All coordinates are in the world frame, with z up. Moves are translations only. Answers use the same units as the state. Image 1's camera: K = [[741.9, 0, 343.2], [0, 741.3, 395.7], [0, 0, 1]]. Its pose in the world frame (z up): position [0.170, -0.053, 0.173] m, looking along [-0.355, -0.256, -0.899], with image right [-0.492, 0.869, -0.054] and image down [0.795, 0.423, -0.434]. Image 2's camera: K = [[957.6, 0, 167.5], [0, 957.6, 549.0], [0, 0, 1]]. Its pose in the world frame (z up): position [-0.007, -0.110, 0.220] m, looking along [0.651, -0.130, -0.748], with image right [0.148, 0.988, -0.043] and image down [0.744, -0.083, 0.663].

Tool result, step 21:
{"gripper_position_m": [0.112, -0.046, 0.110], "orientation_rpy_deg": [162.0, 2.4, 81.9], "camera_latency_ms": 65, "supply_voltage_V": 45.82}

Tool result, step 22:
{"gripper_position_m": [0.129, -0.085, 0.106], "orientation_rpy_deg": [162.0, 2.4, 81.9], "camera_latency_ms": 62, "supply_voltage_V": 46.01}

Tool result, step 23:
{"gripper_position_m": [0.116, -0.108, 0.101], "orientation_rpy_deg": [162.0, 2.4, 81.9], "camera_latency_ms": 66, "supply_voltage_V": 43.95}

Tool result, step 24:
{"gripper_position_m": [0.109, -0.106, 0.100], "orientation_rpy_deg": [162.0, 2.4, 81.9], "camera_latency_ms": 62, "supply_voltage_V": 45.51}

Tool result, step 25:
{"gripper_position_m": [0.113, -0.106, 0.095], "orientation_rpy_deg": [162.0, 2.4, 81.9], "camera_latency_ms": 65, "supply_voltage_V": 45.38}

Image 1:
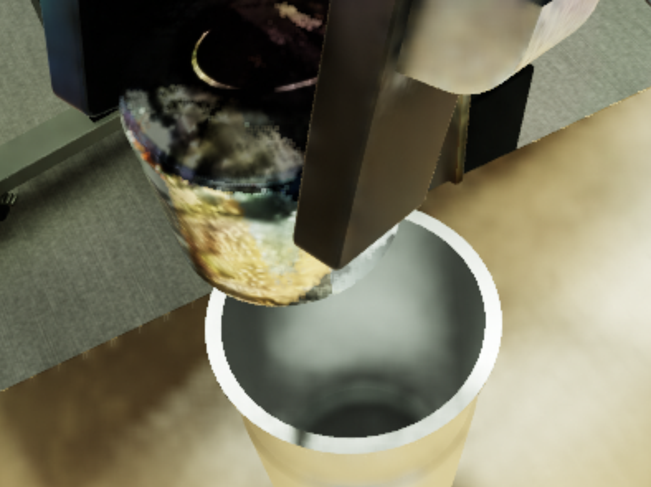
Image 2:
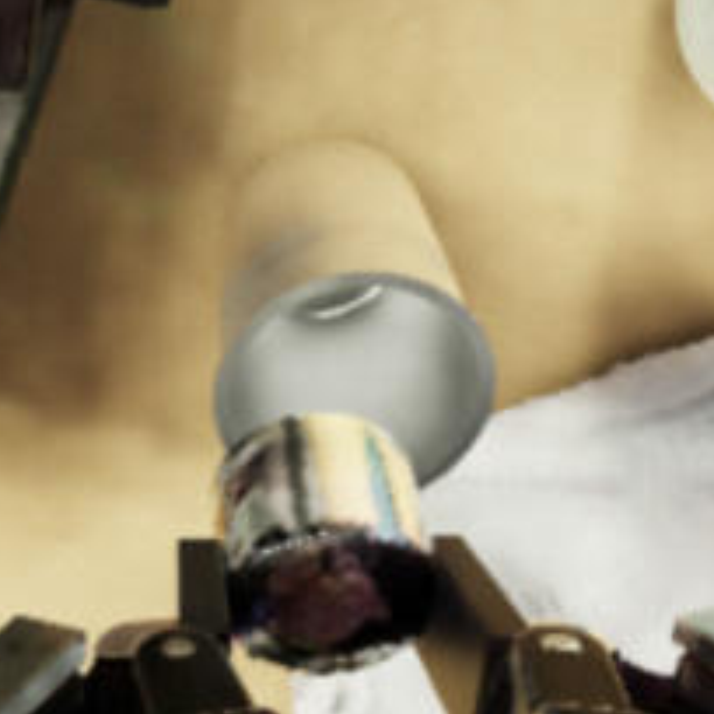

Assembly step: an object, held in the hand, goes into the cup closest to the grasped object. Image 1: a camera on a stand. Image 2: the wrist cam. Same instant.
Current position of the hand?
[0.113, -0.106, 0.095]
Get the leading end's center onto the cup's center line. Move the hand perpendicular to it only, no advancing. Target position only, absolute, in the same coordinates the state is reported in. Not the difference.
[0.112, -0.096, 0.095]
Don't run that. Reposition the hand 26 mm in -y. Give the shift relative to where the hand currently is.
[0.000, -0.026, 0.000]
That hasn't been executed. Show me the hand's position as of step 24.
[0.109, -0.106, 0.100]
